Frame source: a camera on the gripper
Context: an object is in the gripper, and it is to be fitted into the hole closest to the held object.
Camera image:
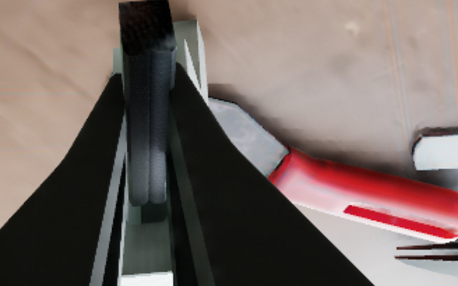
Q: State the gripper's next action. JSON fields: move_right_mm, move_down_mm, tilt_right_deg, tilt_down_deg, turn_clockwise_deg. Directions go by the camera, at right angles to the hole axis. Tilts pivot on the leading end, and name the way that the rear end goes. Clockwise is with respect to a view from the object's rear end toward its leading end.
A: {"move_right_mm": -0.4, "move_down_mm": 2.5, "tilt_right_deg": -12, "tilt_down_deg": 7, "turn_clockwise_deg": 5}
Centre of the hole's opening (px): [145, 192]
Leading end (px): [146, 178]
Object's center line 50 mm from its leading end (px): [147, 55]
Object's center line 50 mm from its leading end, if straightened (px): [88, 91]
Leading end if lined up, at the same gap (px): [144, 190]
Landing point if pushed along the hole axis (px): [147, 181]
